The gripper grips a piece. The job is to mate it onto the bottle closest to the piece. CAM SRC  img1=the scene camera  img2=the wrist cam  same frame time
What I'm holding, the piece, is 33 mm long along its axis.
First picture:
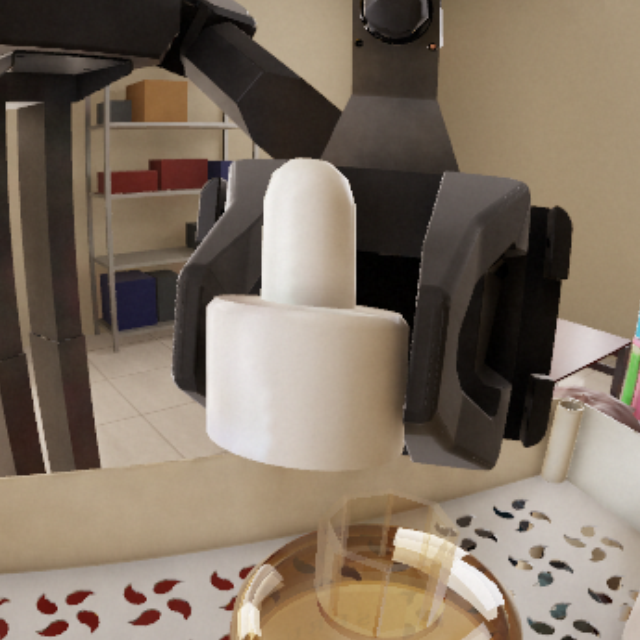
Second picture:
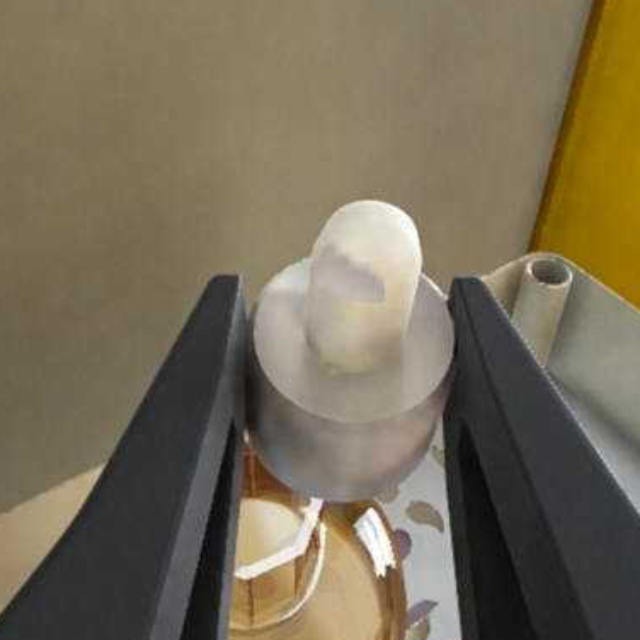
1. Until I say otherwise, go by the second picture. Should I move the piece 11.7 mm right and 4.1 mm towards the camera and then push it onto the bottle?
No. That move goes the wrong way. Swing the piece's top 12° away from the camera, pivoting on its bottom. Shift the piece 11.7 mm left and 4.1 mm towards the camera. Then slide it straight on.
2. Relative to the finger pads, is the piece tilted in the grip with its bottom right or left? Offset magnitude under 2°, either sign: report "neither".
neither
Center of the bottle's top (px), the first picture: [389, 526]
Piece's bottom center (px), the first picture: [305, 435]
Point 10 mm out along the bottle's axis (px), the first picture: [397, 466]
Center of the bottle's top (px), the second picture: [248, 502]
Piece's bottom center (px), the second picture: [340, 403]
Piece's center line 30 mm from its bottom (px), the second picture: [347, 256]
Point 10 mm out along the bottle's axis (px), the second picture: [246, 457]
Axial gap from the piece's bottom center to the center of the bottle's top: 15.3 mm
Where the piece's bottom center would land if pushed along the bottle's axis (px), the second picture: [335, 474]
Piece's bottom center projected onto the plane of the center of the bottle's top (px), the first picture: [301, 532]
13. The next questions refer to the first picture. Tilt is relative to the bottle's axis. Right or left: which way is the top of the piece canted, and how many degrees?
Right, 3 degrees
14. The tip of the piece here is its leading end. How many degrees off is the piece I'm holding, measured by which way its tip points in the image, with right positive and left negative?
-3°
